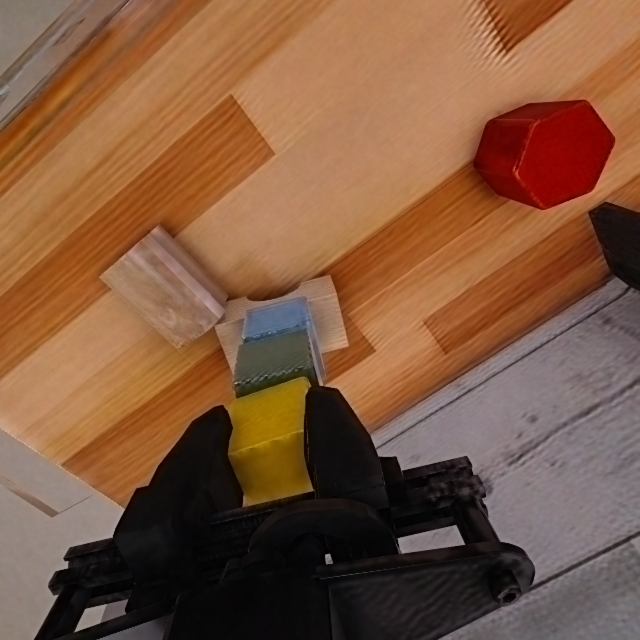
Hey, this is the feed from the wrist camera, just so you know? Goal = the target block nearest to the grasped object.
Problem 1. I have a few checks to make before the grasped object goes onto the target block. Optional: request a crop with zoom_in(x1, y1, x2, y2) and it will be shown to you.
zoom_in(160, 320, 340, 500)
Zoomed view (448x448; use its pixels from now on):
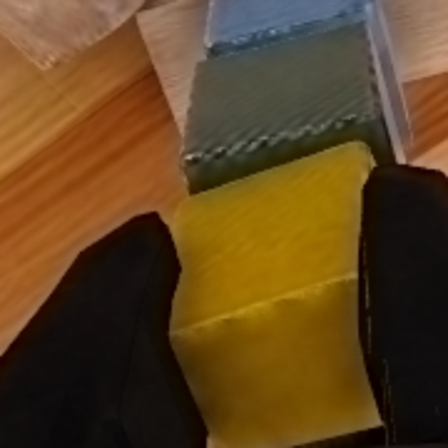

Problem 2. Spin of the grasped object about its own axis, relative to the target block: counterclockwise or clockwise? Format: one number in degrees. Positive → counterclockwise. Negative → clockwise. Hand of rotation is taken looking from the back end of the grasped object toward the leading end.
6

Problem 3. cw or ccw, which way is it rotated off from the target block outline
ccw

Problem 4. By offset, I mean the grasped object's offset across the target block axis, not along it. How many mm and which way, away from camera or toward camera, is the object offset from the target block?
3.7 mm away from the camera.

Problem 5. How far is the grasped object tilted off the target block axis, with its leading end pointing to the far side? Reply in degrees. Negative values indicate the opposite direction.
1

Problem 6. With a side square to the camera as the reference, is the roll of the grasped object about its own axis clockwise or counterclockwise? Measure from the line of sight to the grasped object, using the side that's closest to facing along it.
Counterclockwise

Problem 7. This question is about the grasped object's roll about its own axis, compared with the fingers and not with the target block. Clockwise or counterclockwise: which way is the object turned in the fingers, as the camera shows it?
counterclockwise

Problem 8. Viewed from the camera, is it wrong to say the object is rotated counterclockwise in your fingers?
No

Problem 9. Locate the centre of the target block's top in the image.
(307, 218)

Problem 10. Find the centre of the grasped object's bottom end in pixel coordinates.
(307, 244)

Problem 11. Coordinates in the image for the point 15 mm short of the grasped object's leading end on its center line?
(306, 315)

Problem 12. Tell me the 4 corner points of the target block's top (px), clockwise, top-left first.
(174, 161), (383, 109), (428, 270), (237, 318)

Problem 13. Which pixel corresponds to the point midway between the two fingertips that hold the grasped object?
(287, 264)

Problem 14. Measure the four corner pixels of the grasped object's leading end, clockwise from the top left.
(176, 197), (364, 133), (430, 288), (256, 345)

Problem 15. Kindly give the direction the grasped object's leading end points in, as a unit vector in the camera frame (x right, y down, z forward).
[-0.07, -0.42, 0.91]

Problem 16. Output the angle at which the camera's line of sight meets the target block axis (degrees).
37

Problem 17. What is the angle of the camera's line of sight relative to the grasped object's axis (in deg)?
38

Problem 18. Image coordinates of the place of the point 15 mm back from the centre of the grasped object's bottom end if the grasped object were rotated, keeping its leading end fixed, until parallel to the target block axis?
(309, 315)

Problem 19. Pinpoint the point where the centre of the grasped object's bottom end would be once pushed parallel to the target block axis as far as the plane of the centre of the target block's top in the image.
(307, 239)
